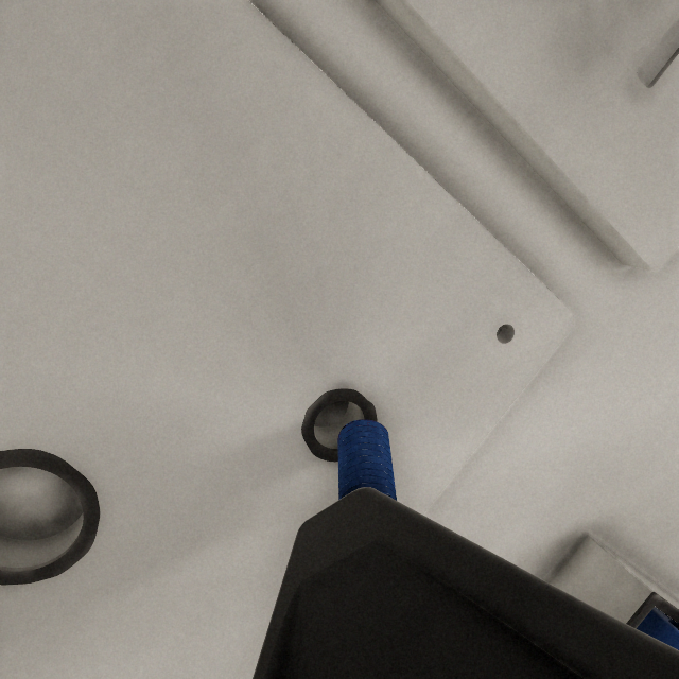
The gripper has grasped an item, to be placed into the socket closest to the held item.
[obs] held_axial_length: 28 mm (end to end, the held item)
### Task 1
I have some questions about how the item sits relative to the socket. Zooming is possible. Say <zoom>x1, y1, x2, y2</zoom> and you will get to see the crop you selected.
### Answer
<zoom>280, 360, 430, 510</zoom>
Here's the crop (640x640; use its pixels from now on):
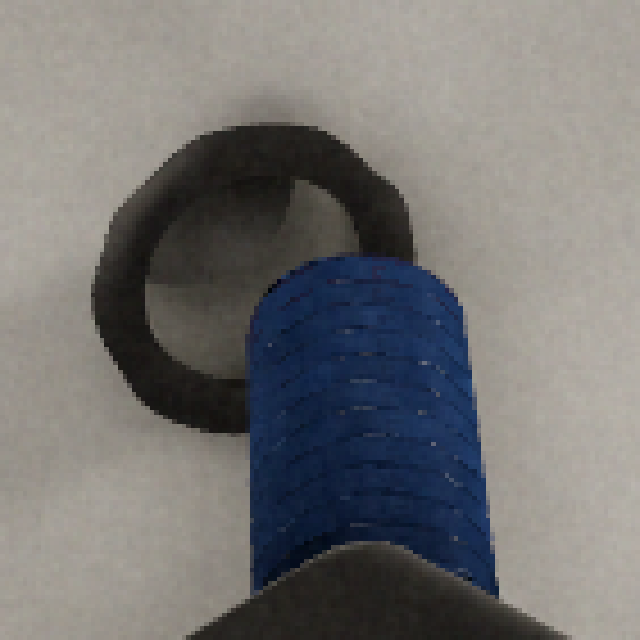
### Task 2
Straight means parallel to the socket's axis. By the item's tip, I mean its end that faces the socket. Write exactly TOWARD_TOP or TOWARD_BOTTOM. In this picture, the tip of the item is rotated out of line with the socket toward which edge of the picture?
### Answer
TOWARD_TOP
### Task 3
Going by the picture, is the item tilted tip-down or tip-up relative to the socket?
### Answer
tip-up
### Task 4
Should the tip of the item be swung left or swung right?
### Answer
It should be swung left.
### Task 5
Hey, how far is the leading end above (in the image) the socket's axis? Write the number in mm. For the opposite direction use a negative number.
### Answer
-0.5
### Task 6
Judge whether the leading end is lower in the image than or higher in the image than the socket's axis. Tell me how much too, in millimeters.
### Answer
lower, 0.5 mm
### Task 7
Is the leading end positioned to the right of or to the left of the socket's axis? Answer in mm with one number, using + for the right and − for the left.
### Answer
2.7
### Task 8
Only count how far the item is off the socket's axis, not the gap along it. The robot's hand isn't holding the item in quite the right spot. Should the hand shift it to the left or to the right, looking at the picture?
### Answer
It should shift it to the left.
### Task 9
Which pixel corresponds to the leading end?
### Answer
(355, 328)
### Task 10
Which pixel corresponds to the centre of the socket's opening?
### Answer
(257, 283)
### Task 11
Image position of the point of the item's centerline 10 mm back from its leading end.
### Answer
(369, 522)
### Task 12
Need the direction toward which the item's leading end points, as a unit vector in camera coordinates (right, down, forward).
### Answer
[-0.01, -0.52, 0.85]
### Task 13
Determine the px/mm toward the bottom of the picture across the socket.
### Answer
24.1
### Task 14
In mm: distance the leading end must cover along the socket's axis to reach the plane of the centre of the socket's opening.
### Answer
3.7 mm
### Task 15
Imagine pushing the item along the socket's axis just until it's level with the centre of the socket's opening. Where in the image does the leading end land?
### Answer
(325, 288)
